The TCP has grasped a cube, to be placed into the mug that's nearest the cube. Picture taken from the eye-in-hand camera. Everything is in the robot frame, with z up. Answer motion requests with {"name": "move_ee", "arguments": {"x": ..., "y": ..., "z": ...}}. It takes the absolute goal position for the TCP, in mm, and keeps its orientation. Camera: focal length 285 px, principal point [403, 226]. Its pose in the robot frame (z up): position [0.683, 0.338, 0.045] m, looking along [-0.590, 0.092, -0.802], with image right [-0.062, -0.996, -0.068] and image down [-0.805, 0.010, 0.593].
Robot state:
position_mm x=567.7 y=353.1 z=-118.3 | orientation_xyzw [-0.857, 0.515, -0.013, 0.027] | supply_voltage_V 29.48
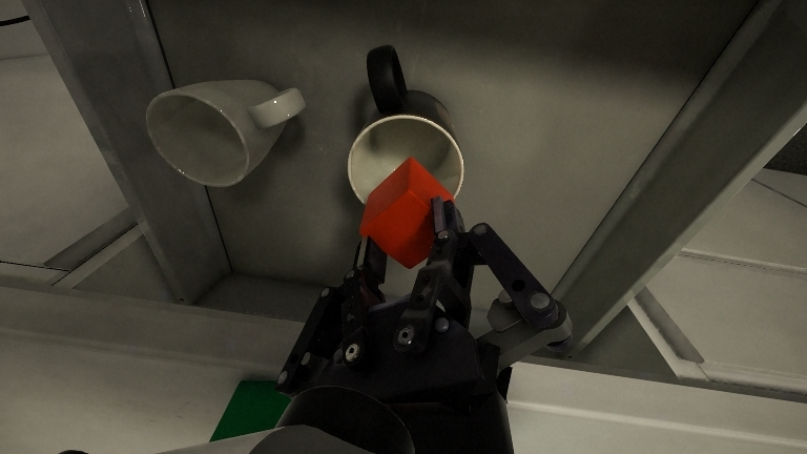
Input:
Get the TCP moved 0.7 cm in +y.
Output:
{"name": "move_ee", "arguments": {"x": 567.7, "y": 360.1, "z": -118.3}}
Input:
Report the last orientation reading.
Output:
[-0.857, 0.515, -0.013, 0.027]
